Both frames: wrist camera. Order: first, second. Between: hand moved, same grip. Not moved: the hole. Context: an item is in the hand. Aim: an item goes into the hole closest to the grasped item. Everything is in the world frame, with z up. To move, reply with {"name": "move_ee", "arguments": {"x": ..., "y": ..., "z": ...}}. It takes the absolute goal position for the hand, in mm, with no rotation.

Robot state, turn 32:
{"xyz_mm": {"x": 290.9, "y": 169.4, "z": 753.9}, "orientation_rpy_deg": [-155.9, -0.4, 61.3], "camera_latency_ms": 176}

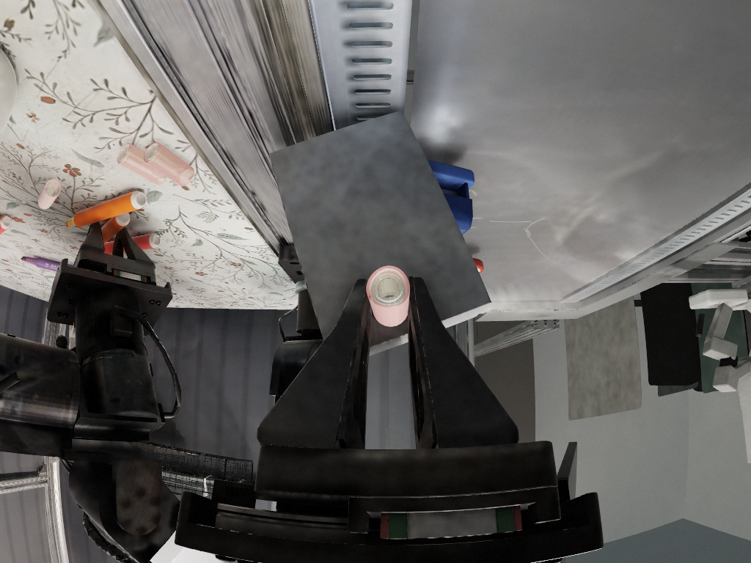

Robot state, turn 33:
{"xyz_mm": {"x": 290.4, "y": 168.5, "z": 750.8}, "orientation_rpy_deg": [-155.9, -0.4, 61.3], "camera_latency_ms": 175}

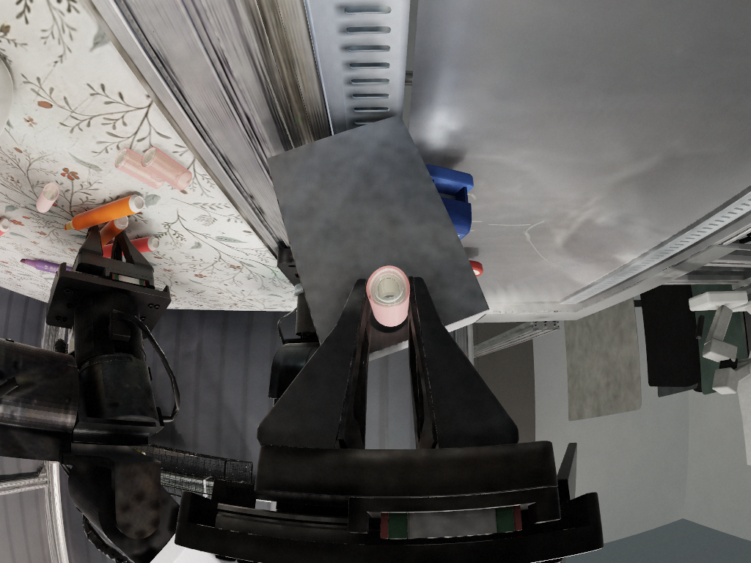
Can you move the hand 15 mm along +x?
{"name": "move_ee", "arguments": {"x": 305.4, "y": 168.5, "z": 750.8}}
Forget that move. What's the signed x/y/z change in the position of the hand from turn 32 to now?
{"x": -0.5, "y": -0.9, "z": -3.1}
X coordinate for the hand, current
290.4
